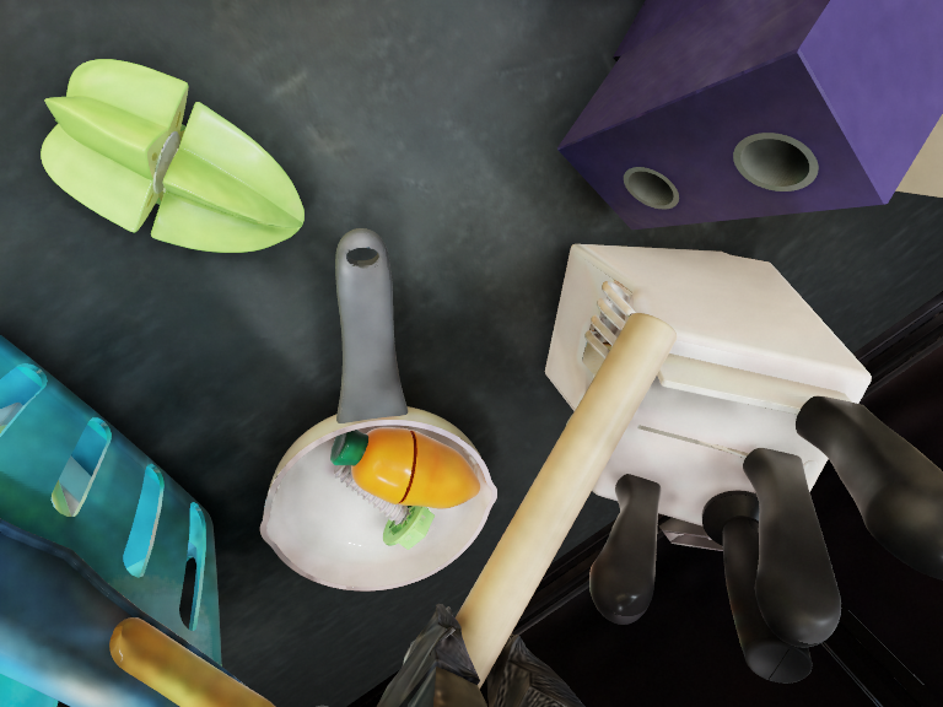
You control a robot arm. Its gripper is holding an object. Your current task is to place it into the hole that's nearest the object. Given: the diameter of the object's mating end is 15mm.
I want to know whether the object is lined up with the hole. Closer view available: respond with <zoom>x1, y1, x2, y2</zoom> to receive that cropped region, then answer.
<zoom>403, 70, 943, 610</zoom>
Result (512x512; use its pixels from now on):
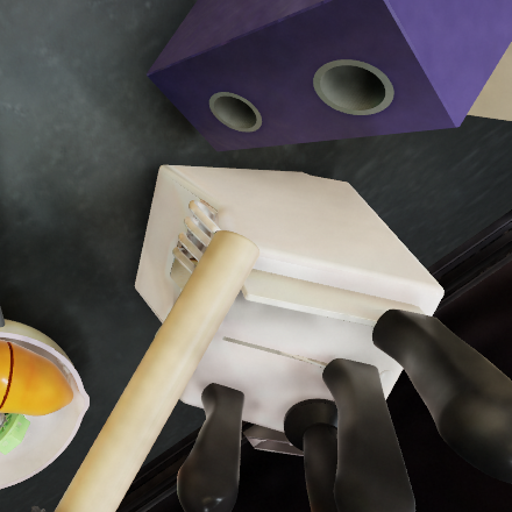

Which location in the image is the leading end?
[238, 241]

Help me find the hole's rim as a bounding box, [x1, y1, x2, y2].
[320, 65, 385, 110]

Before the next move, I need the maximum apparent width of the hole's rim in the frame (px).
66 px

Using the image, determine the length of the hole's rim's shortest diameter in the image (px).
43 px

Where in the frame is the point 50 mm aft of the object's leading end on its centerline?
[159, 383]

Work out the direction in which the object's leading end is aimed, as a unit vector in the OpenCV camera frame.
[0.51, -0.85, 0.10]

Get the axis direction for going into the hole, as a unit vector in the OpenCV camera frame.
[0.56, -0.82, 0.08]

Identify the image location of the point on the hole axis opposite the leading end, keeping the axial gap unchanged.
[253, 241]

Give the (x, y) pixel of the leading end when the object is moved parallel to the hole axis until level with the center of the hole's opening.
[332, 95]

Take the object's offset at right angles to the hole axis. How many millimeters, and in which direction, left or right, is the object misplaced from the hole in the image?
3.6 mm, left

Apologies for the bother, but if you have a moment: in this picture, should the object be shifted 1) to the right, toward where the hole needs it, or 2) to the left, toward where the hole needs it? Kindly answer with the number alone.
1

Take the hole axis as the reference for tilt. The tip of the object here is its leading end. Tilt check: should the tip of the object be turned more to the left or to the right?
right

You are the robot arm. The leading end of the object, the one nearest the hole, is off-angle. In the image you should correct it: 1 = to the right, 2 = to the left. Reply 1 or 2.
1

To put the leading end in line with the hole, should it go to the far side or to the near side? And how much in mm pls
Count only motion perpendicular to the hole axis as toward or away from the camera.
near side, 6.0 mm

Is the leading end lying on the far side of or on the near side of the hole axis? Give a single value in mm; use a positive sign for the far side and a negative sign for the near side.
6.0
